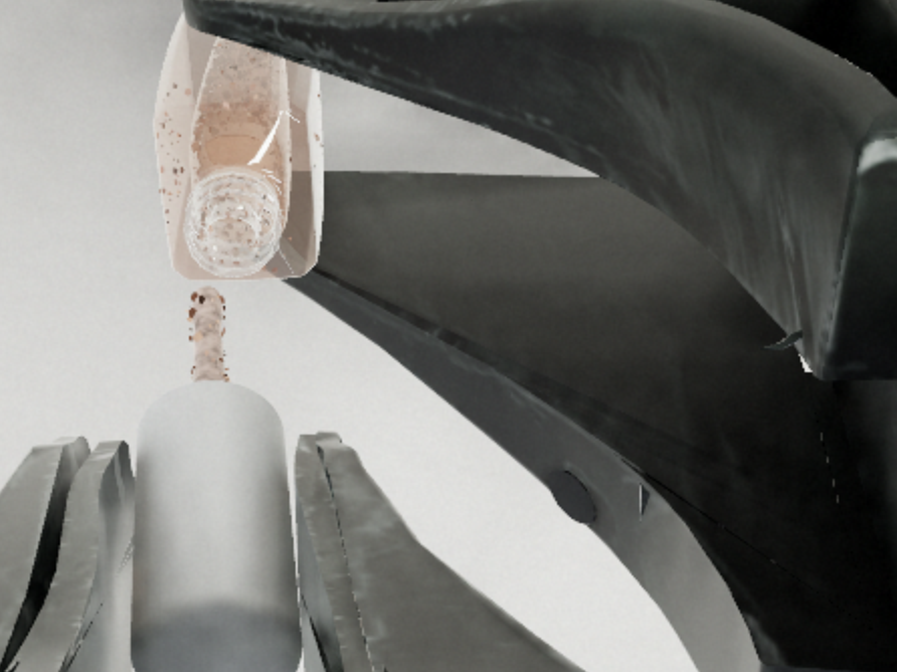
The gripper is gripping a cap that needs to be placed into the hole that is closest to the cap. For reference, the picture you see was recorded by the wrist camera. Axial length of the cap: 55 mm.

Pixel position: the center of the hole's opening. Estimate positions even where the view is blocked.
[230, 241]
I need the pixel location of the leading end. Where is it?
[206, 297]
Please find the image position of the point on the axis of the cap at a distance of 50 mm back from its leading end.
[215, 626]
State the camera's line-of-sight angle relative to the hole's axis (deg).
30 degrees
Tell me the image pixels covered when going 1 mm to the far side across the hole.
7.2
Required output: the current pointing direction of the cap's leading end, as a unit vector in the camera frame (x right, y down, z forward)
[-0.05, -0.60, 0.80]
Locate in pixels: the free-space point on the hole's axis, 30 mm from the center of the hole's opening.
[204, 384]
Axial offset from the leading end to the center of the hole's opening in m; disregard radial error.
0.0138 m
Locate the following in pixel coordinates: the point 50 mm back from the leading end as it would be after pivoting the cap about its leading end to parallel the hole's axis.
[146, 605]
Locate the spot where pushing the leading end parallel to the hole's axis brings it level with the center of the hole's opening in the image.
[217, 237]
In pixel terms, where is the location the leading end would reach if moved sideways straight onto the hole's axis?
[219, 302]
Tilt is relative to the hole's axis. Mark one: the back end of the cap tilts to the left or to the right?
right
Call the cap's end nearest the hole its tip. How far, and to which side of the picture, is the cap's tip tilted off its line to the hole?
7° to the left
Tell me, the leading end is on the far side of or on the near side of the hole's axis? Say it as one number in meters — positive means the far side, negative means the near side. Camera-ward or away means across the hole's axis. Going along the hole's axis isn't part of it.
-0.0003
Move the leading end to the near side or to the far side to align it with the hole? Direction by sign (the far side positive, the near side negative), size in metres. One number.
+0.0003
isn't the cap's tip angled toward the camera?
yes
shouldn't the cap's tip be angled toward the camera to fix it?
no
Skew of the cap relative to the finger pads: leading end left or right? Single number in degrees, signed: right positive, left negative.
-1
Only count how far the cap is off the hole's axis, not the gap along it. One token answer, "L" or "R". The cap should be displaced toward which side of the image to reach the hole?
R
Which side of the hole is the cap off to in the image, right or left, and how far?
Left, 1.6 mm
